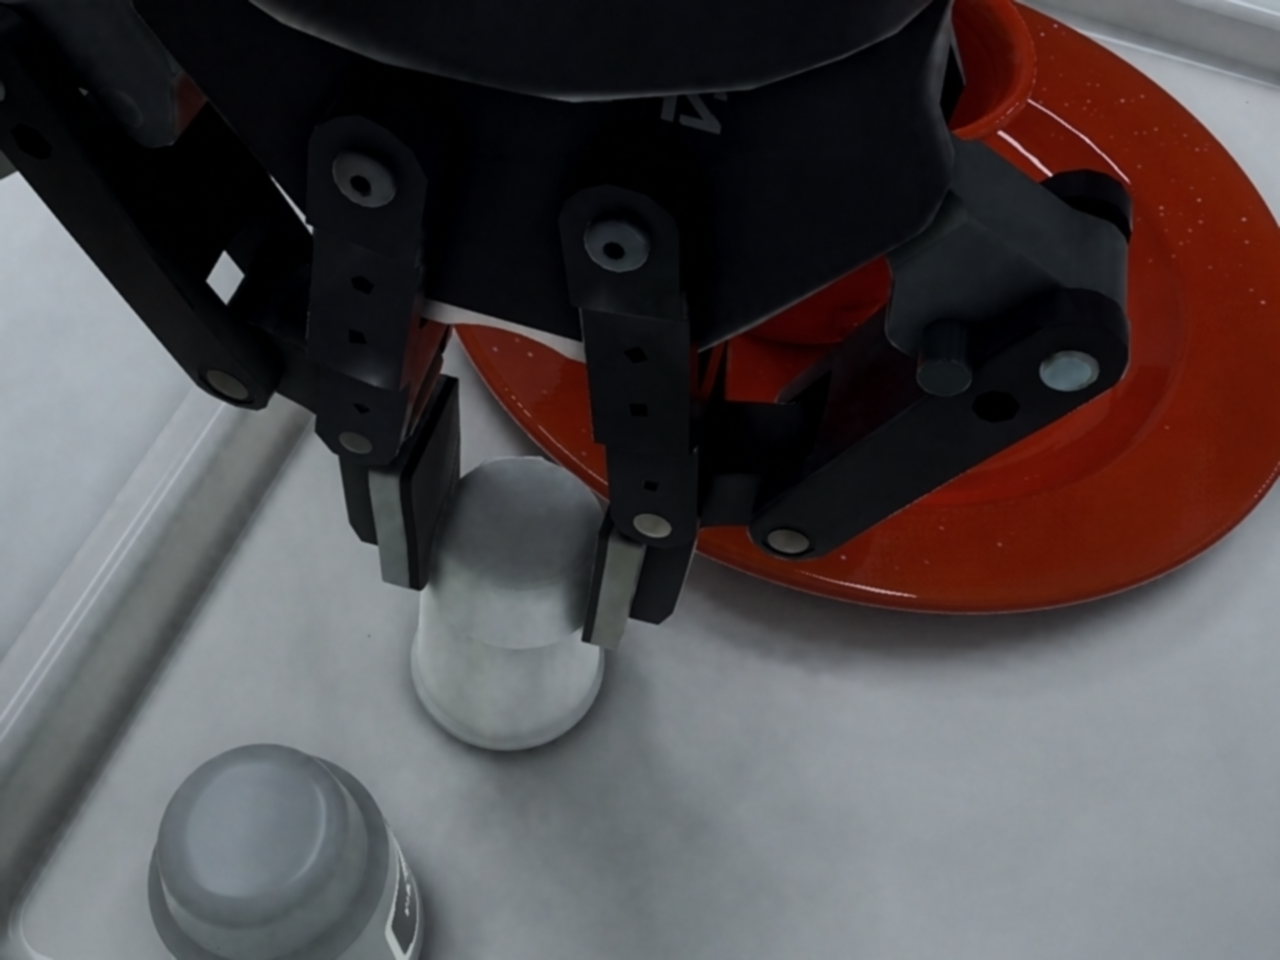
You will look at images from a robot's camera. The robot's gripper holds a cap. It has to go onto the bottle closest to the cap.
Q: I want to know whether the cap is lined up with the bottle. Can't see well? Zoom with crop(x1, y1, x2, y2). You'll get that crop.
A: crop(290, 370, 790, 870)
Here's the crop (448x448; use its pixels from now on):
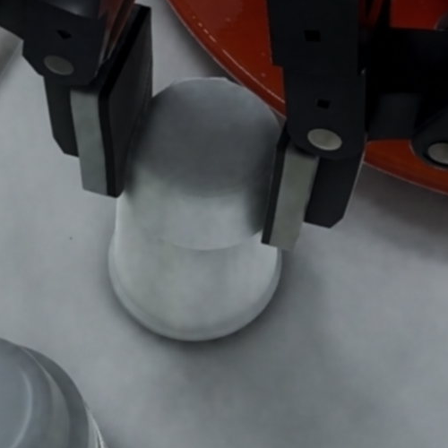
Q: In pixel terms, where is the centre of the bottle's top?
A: [203, 125]
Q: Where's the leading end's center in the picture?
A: [205, 175]
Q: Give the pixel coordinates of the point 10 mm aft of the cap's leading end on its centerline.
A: [206, 149]
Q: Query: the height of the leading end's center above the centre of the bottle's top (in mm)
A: 4
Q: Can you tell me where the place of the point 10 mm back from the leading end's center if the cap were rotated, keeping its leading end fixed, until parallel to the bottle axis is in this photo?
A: [206, 150]
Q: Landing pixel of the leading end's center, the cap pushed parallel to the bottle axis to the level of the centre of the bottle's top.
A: [204, 186]
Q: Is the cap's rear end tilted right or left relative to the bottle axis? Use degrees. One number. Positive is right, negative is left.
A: 0.0
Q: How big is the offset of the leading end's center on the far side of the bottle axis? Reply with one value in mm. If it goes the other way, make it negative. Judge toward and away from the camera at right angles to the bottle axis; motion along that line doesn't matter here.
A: -14
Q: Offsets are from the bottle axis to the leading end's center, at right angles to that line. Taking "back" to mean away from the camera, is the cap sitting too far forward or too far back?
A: too far forward
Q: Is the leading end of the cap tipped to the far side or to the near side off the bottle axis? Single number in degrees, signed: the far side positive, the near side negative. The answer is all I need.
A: -0.4
